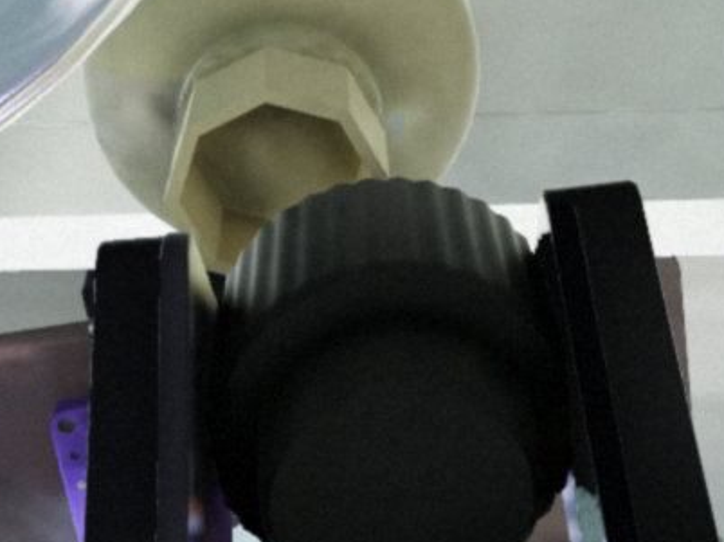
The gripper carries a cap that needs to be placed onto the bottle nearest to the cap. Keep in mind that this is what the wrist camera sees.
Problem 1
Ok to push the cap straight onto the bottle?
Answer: Not yet. Move the cap 9.5 mm left and 2.3 mm away from the camera. Then slide it straight on.
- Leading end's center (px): [386, 328]
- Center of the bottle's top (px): [276, 192]
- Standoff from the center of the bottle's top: 26.6 mm
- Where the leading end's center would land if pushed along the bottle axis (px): [373, 169]
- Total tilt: 1.7 degrees
